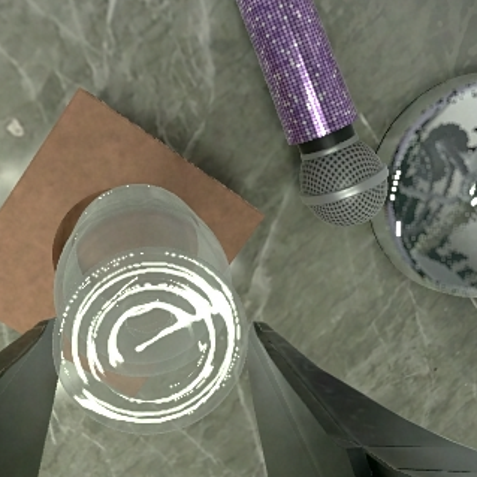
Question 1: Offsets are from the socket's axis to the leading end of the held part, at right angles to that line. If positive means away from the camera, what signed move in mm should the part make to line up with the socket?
+4.8 mm
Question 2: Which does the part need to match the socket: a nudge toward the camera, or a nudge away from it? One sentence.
It needs a nudge away from the camera.
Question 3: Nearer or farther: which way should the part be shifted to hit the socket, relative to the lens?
Farther
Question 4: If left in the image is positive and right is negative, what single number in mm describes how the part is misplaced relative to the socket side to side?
-8.1 mm
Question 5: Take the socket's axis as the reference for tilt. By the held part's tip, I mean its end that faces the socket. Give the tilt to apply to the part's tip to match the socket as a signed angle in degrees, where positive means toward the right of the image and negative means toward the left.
+2°
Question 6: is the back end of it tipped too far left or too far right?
right
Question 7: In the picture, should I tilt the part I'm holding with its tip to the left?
No
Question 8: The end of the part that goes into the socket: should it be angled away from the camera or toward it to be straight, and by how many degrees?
Toward the camera, 2°
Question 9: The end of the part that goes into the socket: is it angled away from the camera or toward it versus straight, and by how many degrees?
Away from the camera, 2°
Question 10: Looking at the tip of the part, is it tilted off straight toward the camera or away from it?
Away
